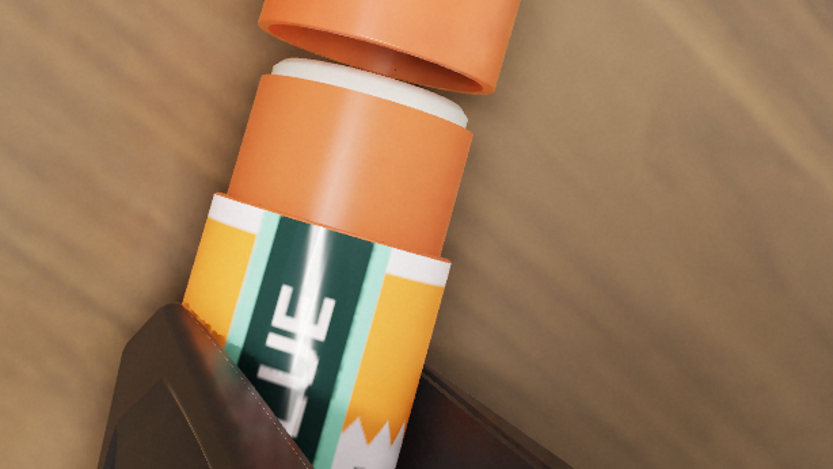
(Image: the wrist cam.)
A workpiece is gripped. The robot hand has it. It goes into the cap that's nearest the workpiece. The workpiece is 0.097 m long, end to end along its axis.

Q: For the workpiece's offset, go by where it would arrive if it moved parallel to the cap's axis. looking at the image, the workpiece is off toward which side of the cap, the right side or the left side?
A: the right side
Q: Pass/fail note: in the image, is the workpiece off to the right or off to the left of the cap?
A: Off to the right
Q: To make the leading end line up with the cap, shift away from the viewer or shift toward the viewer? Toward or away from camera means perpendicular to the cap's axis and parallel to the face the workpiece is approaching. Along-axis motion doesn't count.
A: Toward
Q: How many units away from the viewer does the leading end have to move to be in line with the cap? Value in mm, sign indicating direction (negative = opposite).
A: -1.9
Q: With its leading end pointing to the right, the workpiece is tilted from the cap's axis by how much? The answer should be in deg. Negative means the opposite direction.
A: -1
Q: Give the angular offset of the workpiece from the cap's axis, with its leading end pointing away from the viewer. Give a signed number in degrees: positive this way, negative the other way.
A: +2
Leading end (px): [371, 85]
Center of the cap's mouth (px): [373, 59]
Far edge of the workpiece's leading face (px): [368, 96]
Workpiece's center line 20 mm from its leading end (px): [323, 255]
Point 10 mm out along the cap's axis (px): [348, 144]
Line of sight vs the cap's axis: 83°
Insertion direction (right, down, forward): [0.29, -0.96, 0.05]
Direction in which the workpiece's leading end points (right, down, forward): [0.28, -0.96, 0.08]
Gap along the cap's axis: 2.7 mm
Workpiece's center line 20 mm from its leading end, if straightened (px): [321, 254]
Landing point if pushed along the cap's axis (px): [378, 62]
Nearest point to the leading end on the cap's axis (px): [367, 82]
